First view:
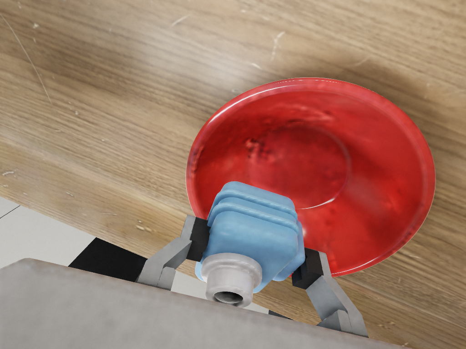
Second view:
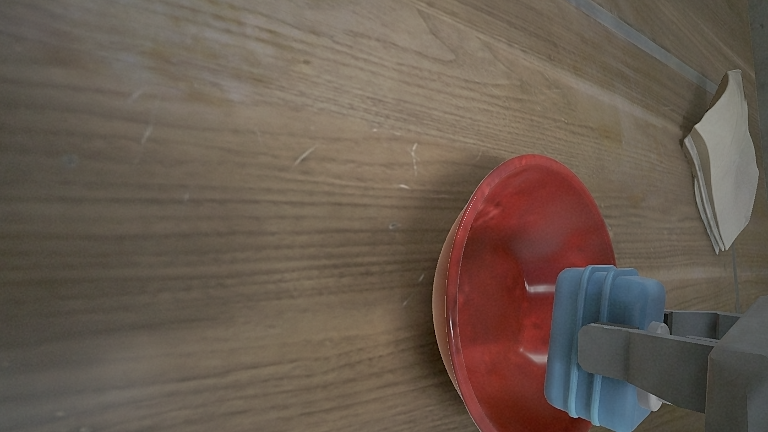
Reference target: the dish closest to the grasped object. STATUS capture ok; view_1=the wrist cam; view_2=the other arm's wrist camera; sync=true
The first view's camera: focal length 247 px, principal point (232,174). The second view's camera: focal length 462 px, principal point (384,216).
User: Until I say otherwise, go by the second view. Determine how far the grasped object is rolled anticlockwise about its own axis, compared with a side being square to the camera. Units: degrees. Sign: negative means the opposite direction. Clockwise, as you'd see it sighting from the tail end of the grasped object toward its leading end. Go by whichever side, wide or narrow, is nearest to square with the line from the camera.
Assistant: 11
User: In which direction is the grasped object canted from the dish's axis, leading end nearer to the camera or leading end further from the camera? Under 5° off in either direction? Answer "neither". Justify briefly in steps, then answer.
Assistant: If it were straight, the grasped object would be seen about 60° from end-on
It's seen about 71° from end-on
Its tail end leans 71 - 60 = 11° further from the camera, so its leading end points nearer to the camera
So: Nearer
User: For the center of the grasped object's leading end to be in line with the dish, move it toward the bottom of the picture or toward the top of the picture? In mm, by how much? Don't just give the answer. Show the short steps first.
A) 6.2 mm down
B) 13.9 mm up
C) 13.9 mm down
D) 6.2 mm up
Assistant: Leading end at (565,330), dish at (553,301)
Gap along the axis ≈ 23.8 mm
Pushed straight in, it lands at (521,326)
Its miss has a component of 26.7 px toward the bottom of the picture
Scale that way ≈ 1.92 px/mm
Offset = 26.7 / 1.92 = 13.9 mm
So: B
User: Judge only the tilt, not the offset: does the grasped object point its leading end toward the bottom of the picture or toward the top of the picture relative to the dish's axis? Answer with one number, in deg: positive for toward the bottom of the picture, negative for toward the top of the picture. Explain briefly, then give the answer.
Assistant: Leading end at (565,330)
10 mm back along its center line: (587,336)
If it were straight, that would be at (585,333)
The difference has a component of 3.2 px toward the bottom of the picture
At about 2.27 px/mm, that's 3.2 / 2.27 = 1.4 mm
Its tail end leans asin(1.4 / 10) = 8° that way, so its leading end points toward the top of the picture
So: -8
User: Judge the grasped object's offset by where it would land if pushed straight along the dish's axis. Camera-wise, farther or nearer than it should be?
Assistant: Nearer
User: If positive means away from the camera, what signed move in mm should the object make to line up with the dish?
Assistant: +29.0 mm
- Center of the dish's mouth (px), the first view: (295,201)
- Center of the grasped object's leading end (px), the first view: (245,216)
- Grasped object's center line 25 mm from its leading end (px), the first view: (242,250)
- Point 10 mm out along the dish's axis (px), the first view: (296,209)
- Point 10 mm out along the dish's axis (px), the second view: (570,302)
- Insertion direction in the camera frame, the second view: [-0.63, 0.09, 0.77]
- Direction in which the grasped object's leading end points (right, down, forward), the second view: [-0.74, -0.08, 0.67]
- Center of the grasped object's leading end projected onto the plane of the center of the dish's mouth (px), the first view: (251,195)
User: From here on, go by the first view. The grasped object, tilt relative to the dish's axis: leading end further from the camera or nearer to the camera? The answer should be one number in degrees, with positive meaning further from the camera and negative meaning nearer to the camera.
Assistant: -12
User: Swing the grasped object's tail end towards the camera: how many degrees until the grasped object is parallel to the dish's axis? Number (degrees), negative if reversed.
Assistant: 12
